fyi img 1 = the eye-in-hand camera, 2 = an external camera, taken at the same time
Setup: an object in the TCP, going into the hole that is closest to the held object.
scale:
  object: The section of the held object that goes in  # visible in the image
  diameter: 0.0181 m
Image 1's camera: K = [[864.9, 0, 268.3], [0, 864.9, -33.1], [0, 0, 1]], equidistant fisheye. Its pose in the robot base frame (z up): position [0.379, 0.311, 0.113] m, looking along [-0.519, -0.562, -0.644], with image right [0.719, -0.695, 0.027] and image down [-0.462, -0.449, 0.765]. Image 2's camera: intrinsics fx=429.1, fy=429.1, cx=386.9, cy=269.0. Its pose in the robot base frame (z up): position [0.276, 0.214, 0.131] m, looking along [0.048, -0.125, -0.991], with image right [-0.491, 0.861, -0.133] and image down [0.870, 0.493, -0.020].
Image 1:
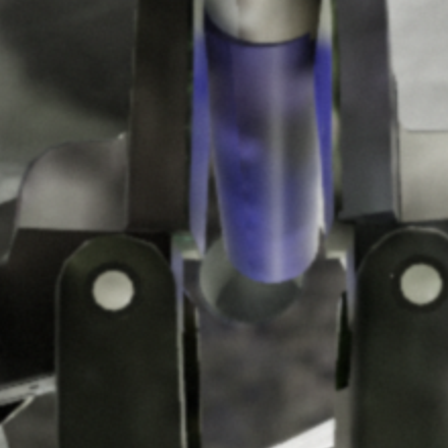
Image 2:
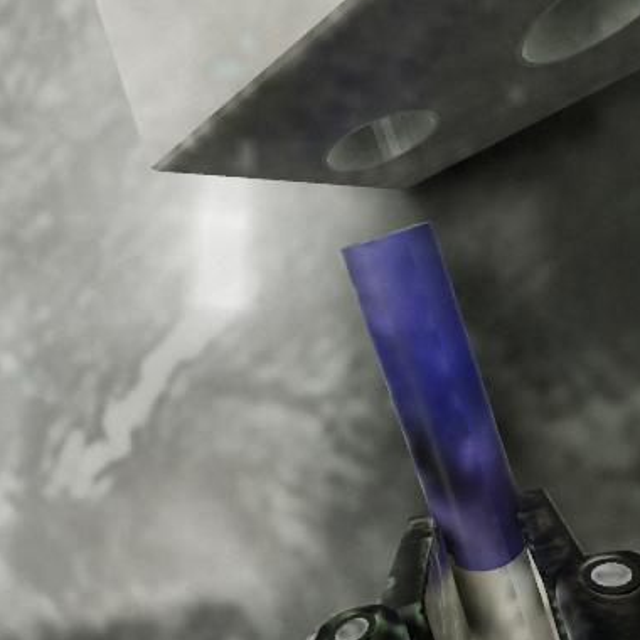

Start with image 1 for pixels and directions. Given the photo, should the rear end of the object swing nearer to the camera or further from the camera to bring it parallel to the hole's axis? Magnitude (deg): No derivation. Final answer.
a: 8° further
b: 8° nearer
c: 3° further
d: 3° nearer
b
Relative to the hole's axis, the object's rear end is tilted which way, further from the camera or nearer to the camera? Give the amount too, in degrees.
further, 8°
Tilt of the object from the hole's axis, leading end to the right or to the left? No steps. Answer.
left
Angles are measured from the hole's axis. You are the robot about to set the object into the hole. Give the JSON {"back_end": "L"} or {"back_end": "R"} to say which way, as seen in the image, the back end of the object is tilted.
{"back_end": "R"}
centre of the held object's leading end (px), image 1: (271, 242)
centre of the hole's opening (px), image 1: (251, 274)
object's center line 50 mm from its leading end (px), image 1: (256, 66)
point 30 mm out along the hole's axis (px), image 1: (236, 216)
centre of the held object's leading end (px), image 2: (384, 232)
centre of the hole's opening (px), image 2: (381, 143)
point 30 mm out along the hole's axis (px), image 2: (437, 296)
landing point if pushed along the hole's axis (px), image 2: (356, 155)
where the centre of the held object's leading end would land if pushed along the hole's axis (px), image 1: (275, 270)
